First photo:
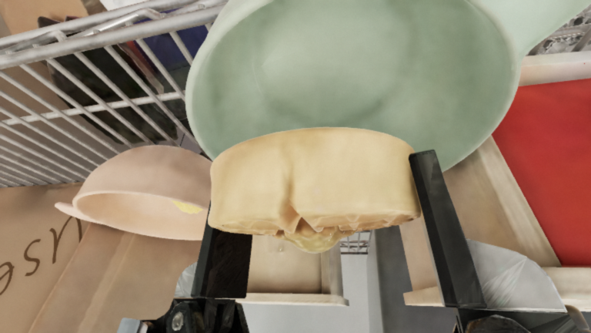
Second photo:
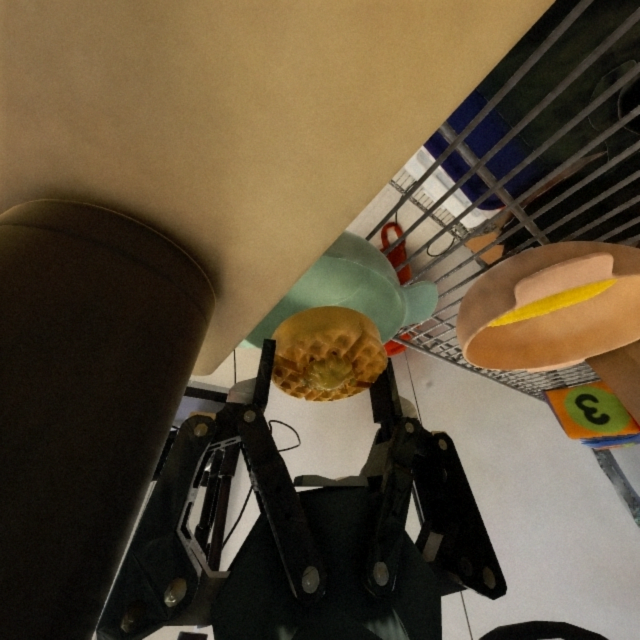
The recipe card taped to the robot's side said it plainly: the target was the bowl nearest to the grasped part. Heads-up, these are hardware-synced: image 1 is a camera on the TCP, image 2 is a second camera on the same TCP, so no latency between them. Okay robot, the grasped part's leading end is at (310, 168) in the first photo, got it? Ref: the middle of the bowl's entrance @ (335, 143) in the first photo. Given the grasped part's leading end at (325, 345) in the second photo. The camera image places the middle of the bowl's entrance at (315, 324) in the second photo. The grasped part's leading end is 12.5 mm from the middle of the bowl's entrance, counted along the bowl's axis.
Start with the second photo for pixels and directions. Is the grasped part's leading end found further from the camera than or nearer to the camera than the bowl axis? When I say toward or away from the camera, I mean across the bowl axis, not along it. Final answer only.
further
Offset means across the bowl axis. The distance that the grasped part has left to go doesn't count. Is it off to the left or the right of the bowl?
right
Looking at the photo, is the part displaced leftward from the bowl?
No
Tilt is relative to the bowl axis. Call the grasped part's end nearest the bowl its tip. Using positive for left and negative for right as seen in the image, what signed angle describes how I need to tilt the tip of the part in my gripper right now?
-6°
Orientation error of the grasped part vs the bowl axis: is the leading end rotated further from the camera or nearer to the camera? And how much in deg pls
further, 12 deg
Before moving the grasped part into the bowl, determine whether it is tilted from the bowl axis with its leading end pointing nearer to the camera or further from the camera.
further
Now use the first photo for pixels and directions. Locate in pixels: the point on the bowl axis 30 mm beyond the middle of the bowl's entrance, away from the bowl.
(340, 211)
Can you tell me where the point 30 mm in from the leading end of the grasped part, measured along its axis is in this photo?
(315, 249)
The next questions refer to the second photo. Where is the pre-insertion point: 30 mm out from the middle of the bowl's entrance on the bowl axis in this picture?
(313, 364)
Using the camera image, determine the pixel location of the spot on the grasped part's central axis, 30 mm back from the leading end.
(331, 384)
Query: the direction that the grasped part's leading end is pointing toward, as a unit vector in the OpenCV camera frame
[-0.09, -0.66, 0.75]
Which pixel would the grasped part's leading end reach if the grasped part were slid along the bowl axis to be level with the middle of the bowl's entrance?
(325, 330)
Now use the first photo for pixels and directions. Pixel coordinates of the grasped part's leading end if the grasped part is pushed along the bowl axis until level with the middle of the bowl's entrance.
(310, 142)
